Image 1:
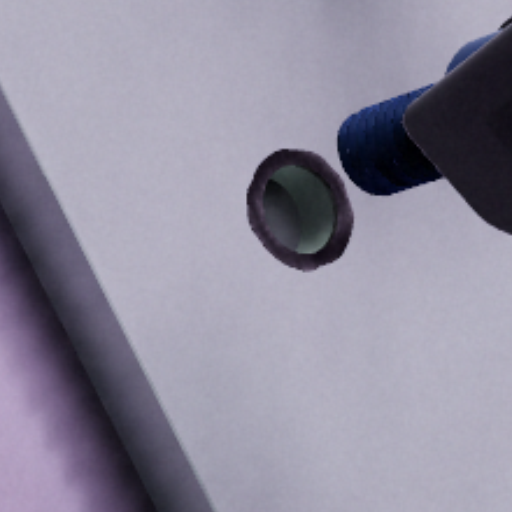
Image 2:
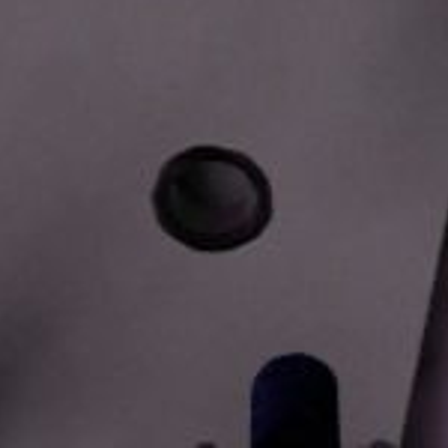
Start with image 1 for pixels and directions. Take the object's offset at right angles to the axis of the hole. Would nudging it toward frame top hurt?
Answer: Yes
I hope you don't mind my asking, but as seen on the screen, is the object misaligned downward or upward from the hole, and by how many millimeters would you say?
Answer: Upward, 2.9 mm
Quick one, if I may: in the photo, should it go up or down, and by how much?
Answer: Down, 2.9 mm
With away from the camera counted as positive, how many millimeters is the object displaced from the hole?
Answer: -9.5 mm
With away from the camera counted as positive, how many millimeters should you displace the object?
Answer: 9.5 mm
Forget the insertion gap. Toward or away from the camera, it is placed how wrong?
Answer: Too much toward the camera
